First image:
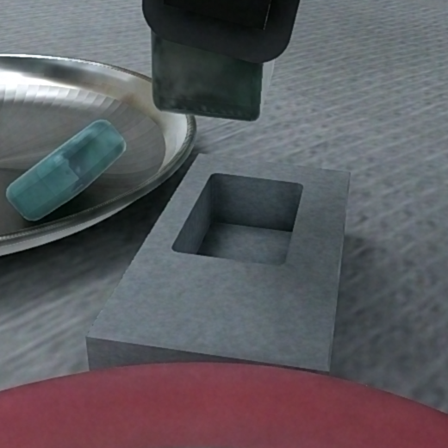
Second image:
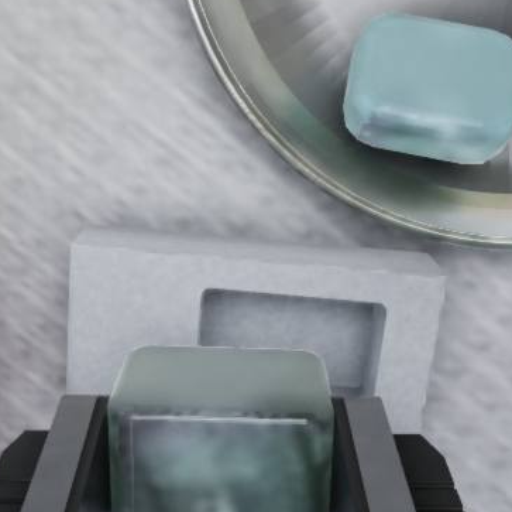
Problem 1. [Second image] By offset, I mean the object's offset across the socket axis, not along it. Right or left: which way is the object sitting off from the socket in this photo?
left

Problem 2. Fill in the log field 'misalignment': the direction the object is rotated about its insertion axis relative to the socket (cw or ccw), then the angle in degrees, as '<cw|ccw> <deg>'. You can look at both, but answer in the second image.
ccw 4

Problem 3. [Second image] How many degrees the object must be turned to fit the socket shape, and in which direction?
4° clockwise

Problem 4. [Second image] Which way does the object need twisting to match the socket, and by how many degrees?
Clockwise, 4°

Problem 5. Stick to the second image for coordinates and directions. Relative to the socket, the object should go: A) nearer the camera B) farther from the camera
B

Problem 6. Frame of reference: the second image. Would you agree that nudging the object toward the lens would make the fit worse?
Yes

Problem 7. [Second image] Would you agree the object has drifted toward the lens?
Yes
